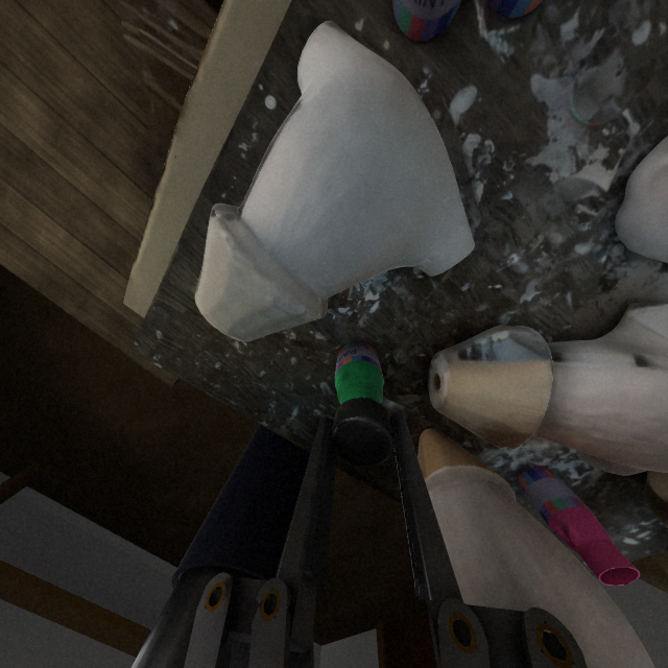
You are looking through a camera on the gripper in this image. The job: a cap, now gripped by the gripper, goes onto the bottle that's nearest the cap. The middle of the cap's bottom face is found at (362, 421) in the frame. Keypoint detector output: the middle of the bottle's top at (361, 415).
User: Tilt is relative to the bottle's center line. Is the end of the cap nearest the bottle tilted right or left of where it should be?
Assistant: right
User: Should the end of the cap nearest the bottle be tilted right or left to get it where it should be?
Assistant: left
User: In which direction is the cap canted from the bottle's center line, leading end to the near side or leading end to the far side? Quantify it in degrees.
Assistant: Far side, 1 degree
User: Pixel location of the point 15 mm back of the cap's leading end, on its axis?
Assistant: (361, 440)
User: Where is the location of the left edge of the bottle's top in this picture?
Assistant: (339, 416)
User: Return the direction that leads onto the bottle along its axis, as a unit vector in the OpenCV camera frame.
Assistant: [0.08, -0.33, 0.94]
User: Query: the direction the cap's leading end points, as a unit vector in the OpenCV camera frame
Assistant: [0.17, -0.32, 0.93]
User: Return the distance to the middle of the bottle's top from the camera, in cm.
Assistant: 14.1 cm
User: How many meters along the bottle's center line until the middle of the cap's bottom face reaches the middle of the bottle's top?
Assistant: 0.0026 m
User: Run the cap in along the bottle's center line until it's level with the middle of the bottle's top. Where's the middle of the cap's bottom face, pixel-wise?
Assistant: (362, 418)
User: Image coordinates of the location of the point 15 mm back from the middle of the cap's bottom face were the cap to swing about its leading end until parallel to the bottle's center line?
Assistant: (364, 441)
